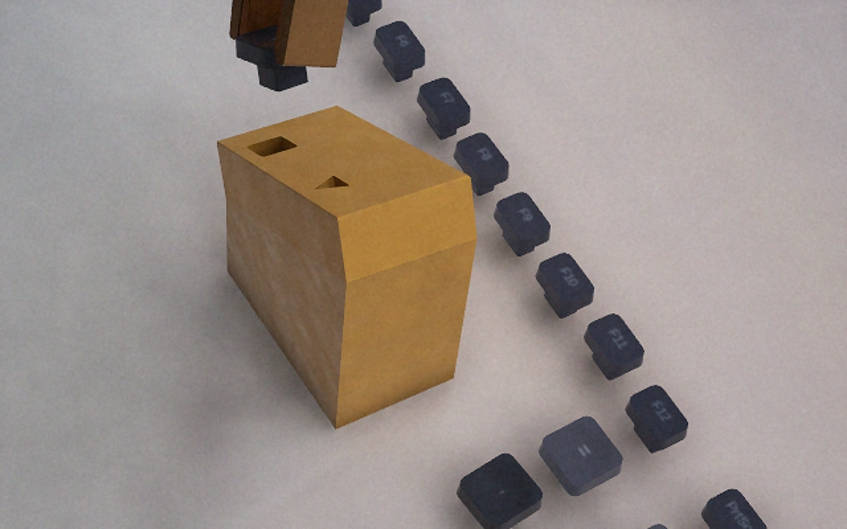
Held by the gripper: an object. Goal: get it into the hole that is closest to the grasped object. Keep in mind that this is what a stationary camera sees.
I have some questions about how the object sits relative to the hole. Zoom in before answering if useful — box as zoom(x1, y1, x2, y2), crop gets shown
zoom(200, 20, 380, 200)
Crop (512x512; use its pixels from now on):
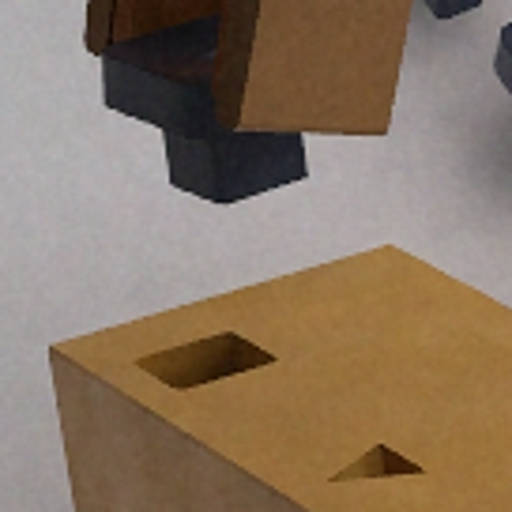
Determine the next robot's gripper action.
Twist the object 6° clockwise, as seen from its tail end. Shift the object 5.0 mm to the left and 6.1 mm further from the camera. Then guide it straight in.
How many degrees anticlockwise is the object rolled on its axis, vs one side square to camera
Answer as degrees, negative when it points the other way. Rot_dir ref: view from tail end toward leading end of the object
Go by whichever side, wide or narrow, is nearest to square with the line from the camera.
30
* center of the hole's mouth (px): (204,360)
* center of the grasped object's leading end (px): (239,180)
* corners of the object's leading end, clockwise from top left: (166,183), (254,154), (312,176), (223,206)
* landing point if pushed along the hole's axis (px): (268,377)
